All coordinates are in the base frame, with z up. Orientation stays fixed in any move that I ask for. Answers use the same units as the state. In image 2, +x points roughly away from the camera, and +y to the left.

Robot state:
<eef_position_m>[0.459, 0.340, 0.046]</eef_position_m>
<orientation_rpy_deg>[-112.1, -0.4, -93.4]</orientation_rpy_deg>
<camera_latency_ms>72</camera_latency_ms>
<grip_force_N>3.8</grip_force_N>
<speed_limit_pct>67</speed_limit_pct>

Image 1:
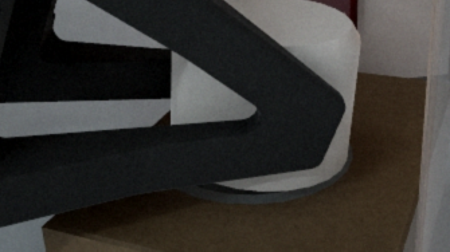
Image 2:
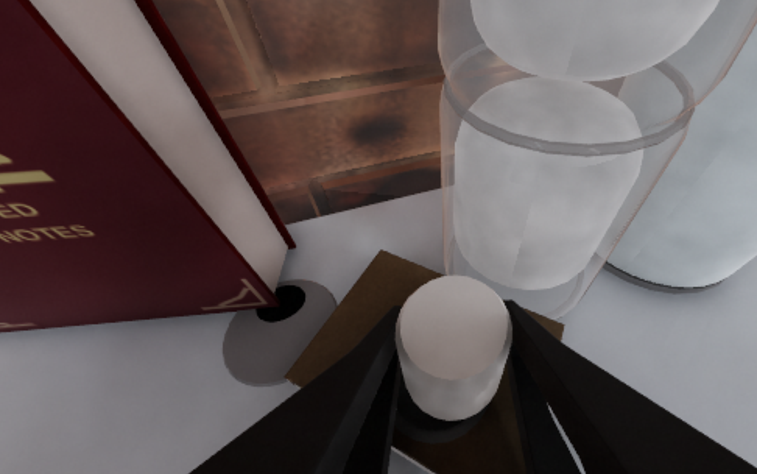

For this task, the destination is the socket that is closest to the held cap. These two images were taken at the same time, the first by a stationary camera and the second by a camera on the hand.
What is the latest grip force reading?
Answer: 3.8 N
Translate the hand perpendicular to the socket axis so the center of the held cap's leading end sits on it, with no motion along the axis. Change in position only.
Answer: [-0.001, 0.006, 0.000]
